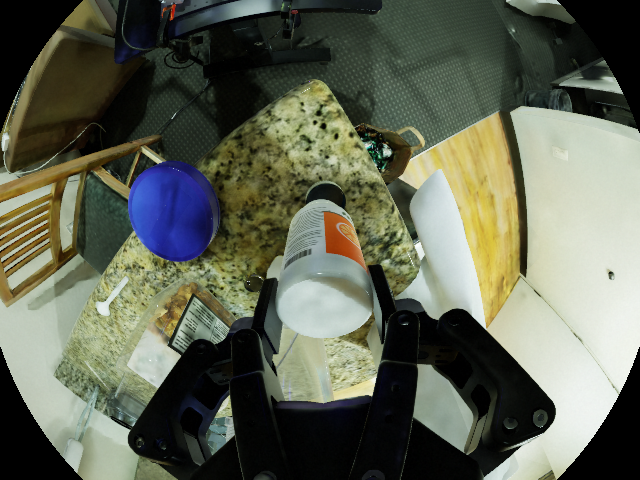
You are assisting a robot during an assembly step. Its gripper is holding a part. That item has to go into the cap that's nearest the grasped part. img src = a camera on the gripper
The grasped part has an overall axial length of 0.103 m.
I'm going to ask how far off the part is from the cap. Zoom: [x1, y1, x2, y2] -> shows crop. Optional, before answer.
[220, 180, 420, 380]
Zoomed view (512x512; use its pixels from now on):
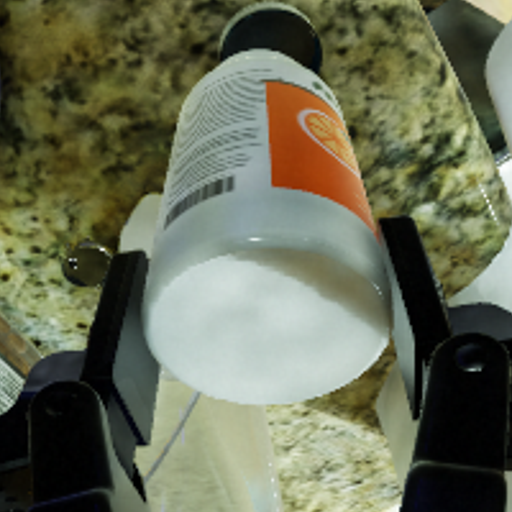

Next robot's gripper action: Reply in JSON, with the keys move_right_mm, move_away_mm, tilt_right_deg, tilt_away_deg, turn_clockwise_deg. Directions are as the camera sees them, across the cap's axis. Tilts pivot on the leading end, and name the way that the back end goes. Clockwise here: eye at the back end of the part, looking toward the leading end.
{"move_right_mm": 8.1, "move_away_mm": -2.2, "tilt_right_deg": 4, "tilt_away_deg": -2, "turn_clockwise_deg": 0}
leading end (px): [259, 100]
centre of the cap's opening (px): [271, 58]
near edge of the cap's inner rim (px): [259, 13]
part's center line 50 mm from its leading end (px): [262, 183]
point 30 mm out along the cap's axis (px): [280, 87]

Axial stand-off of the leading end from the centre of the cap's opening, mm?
Unclear from this far: roughly 14 to 38 mm. A closer look would settle it.
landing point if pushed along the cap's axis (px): [252, 69]
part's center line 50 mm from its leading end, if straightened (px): [275, 174]
